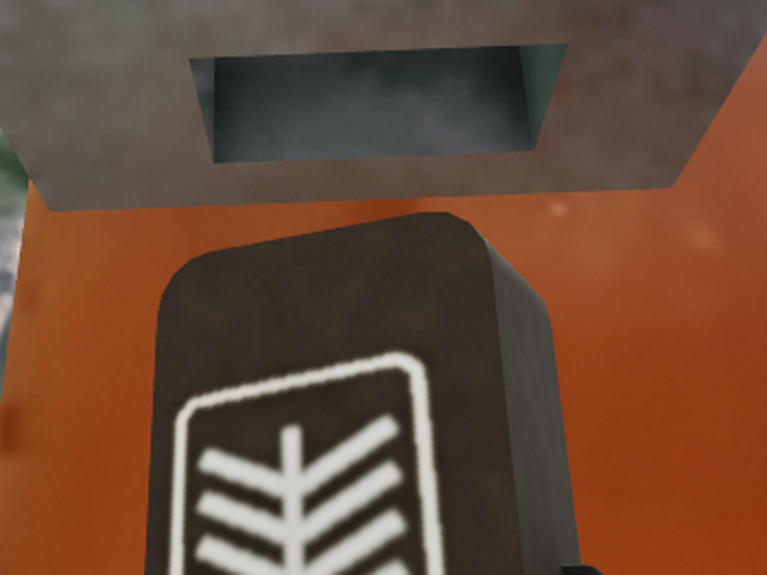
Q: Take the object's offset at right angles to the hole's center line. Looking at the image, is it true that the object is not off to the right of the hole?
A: Yes
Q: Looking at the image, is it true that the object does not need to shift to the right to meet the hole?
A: No
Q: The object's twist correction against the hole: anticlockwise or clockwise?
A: The twist correction is clockwise.
